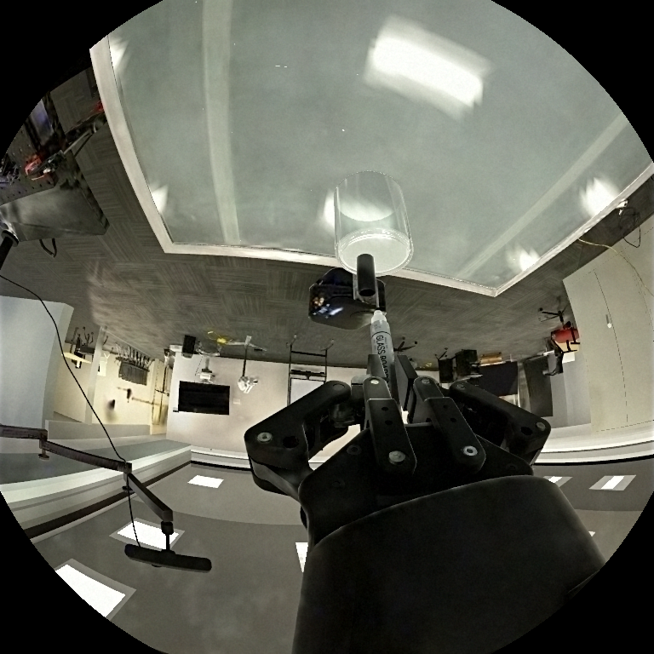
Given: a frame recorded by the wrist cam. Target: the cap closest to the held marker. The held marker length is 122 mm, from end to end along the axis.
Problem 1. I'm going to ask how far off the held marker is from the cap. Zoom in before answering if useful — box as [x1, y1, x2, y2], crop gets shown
[320, 260, 420, 360]
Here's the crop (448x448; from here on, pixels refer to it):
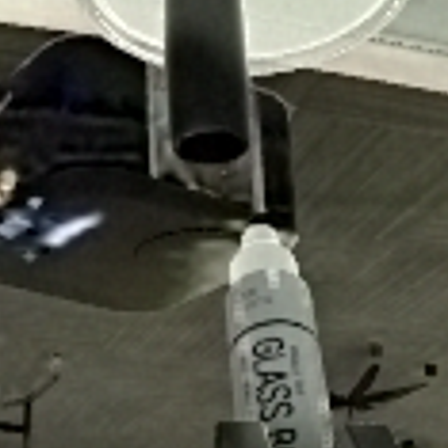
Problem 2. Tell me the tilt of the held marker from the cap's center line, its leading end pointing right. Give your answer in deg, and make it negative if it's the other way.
-3
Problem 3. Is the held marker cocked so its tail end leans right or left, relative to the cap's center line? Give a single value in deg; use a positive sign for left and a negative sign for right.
-3
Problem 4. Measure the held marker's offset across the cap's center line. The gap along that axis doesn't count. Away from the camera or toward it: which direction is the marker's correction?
Toward the camera.
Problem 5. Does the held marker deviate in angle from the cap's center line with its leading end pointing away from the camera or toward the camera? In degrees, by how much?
Away, 25°
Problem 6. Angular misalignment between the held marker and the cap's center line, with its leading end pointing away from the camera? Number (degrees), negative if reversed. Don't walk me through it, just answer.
25
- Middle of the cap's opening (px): (211, 147)
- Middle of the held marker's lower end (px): (256, 215)
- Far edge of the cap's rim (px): (212, 163)
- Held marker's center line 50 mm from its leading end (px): (281, 407)
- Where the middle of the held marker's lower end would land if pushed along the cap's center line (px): (251, 153)
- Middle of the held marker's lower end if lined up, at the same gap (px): (214, 210)
